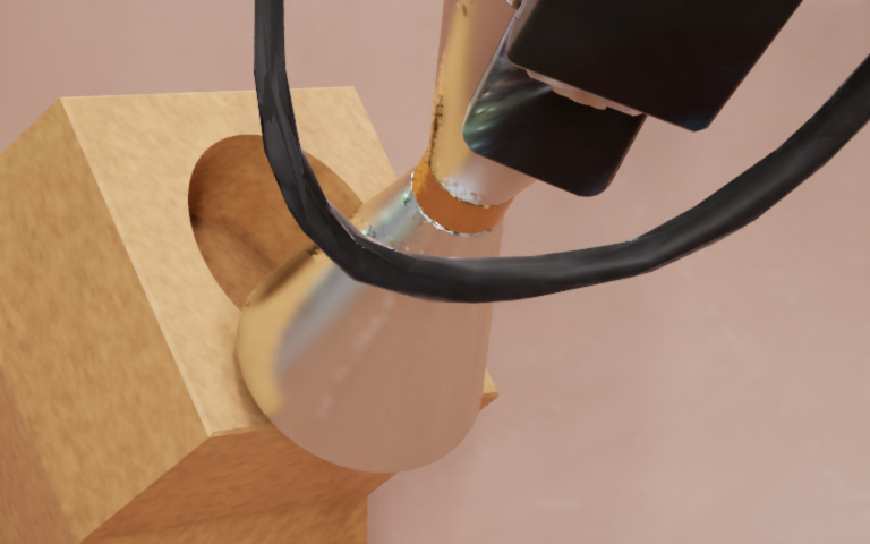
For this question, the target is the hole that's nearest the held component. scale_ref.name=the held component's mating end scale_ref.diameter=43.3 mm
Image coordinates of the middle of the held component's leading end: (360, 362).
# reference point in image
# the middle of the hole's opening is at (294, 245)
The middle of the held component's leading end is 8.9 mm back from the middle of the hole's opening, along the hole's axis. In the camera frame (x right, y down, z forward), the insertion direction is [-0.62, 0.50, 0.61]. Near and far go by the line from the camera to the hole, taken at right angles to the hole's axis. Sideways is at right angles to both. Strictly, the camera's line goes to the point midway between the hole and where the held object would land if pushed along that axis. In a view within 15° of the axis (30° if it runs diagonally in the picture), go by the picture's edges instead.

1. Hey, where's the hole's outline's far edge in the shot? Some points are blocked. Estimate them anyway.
(357, 196)
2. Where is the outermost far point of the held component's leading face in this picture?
(432, 291)
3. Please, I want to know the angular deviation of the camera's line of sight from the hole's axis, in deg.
51
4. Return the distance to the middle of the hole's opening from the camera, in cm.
57.9 cm
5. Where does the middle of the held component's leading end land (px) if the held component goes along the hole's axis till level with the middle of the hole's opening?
(328, 387)
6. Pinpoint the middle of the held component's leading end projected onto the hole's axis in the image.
(325, 219)
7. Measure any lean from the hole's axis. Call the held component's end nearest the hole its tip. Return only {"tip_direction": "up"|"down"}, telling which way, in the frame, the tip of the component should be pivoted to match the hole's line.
{"tip_direction": "up"}
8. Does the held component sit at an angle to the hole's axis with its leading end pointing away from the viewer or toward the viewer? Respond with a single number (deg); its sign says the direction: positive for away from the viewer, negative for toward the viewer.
+14
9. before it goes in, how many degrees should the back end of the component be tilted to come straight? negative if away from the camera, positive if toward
-14°
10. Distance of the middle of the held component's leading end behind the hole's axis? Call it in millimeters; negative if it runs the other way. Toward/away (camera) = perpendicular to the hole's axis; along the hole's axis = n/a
-17.3
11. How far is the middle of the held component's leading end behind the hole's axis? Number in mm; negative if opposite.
-17.3
